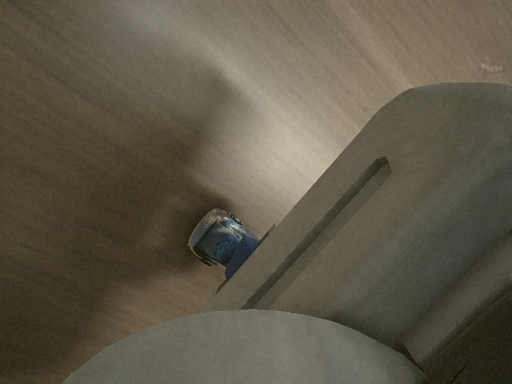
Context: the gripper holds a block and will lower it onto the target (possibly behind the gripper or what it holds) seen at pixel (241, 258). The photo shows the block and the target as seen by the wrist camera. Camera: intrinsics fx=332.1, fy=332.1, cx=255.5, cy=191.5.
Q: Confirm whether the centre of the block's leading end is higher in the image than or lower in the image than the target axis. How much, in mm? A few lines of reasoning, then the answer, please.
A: Leading end at (253, 259), target at (241, 258)
Gap along the axis ≈ 12.1 mm
Pushed straight on, it lands at (247, 251)
Its miss has a component of 5.9 px toward the top of the picture
Scale that way ≈ 1.54 px/mm
Offset = 5.9 / 1.54 = 3.8 mm
=> Higher, 3.8 mm
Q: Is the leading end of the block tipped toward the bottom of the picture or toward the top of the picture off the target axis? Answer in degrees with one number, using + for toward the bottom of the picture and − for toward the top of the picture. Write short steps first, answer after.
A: Leading end at (253, 259)
10 mm back along its center line: (256, 269)
If it were straight, that would be at (259, 267)
The difference has a component of 1.6 px toward the bottom of the picture
At about 1.69 px/mm, that's 1.6 / 1.69 = 0.9 mm
Its rear end leans asin(0.9 / 10) = 5° that way, so its leading end points toward the top of the picture
=> -5
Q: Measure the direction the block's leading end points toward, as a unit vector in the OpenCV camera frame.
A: [-0.19, -0.33, 0.92]
